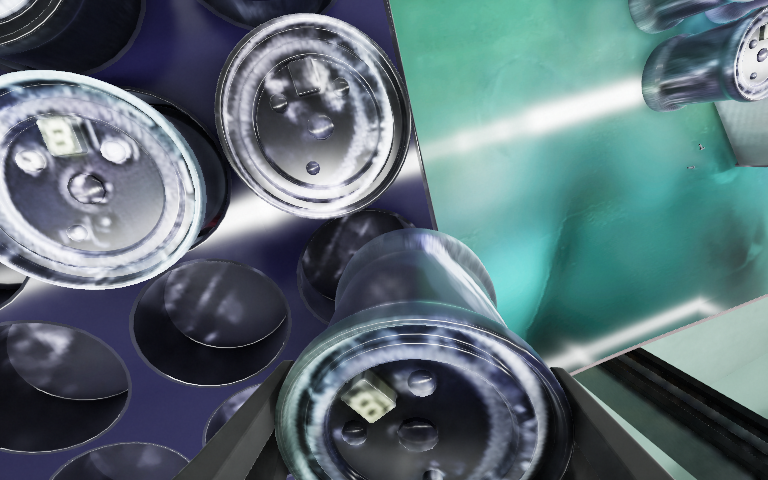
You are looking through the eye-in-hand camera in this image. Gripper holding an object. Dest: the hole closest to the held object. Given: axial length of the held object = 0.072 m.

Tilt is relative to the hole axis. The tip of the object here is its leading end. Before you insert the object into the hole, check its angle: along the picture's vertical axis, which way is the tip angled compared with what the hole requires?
Up

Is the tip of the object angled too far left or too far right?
Too far right

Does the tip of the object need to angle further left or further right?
Further left

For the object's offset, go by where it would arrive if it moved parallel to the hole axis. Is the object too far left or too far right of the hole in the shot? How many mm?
Right, 15 mm

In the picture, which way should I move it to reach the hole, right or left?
left
